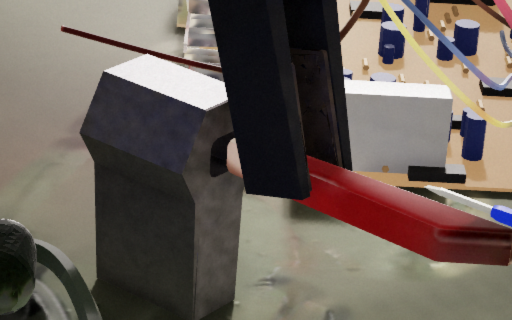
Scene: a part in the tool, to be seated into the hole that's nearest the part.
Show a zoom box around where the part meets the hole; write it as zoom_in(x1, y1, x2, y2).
zoom_in(190, 60, 370, 240)
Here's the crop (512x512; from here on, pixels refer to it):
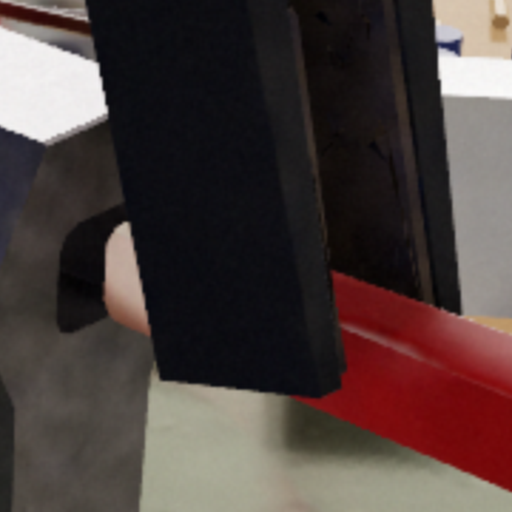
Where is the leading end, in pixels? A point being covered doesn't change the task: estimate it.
(118, 262)
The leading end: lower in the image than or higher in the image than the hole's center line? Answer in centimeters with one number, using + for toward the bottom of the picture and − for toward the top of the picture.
-0.2
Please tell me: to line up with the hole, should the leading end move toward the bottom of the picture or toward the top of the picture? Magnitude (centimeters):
Down, 0.2 cm
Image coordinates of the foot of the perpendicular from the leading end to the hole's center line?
(107, 271)
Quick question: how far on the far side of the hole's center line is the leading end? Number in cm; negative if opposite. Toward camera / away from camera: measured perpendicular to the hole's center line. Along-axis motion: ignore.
0.2
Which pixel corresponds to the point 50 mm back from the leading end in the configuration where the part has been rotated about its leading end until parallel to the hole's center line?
(445, 392)
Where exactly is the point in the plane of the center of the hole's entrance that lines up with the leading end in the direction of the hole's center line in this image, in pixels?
(109, 258)
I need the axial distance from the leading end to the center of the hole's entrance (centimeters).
0.1 cm
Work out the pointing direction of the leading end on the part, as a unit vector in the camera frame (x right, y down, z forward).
[-0.79, -0.30, 0.54]
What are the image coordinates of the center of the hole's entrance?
(98, 267)
